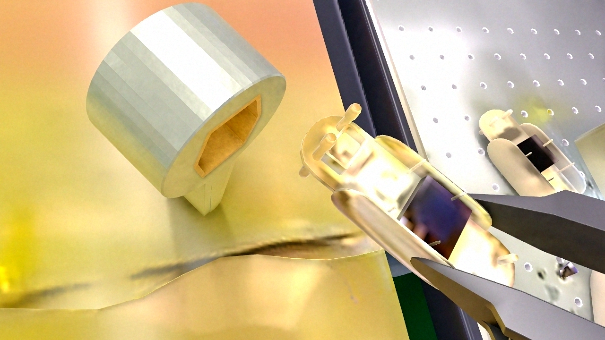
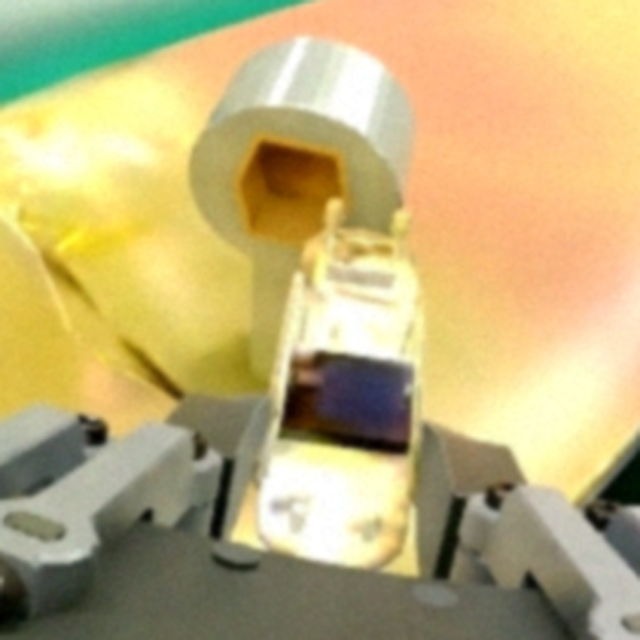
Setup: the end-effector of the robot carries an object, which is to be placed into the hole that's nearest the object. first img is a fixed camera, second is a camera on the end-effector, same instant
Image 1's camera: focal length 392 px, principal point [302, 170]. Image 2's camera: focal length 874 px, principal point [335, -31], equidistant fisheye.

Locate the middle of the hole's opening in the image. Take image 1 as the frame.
[229, 139]
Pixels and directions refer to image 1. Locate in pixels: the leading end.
[309, 128]
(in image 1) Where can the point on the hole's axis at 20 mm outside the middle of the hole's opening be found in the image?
[268, 177]
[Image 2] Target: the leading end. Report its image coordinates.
[362, 232]
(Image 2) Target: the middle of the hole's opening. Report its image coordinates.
[291, 195]
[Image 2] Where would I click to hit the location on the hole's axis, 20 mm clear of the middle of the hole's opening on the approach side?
[274, 243]
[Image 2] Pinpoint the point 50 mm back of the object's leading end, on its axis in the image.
[346, 391]
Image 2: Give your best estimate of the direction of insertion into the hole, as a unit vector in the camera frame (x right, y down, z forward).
[0.19, -0.40, 0.90]
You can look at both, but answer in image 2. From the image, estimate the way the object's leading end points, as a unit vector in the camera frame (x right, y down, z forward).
[0.09, -0.44, 0.89]
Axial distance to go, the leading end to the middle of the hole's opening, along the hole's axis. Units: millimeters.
18 mm
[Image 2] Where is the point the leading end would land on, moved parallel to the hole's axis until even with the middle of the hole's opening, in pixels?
[373, 188]
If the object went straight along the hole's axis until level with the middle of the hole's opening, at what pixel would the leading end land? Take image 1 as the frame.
[274, 94]
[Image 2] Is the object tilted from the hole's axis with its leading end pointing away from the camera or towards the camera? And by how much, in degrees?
0°
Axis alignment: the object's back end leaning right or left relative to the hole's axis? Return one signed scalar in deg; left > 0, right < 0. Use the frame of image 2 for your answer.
-6
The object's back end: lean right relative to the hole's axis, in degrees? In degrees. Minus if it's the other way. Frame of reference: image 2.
6
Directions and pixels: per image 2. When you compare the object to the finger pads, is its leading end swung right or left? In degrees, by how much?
Left, 3°
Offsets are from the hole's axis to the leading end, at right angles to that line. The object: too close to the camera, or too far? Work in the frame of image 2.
Too close
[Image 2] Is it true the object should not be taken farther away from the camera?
No
